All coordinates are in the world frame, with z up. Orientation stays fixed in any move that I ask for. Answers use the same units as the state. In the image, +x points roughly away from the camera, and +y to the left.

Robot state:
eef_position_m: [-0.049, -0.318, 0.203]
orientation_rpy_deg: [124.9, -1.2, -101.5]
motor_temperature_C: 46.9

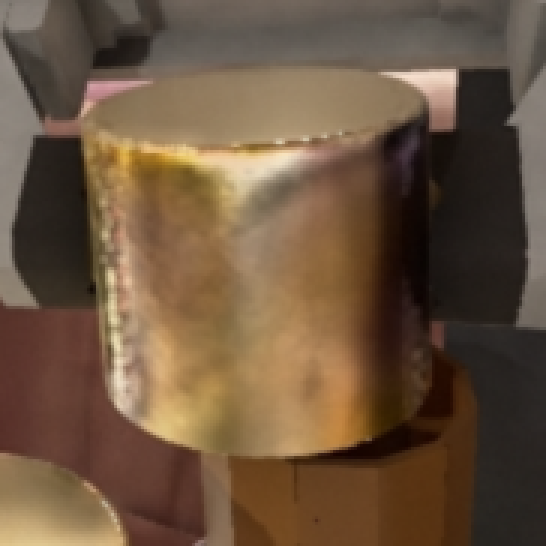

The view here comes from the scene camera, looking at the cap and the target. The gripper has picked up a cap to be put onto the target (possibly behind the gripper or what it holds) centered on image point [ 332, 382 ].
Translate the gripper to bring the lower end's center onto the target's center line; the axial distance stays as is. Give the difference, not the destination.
[0.000, -0.009, 0.000]
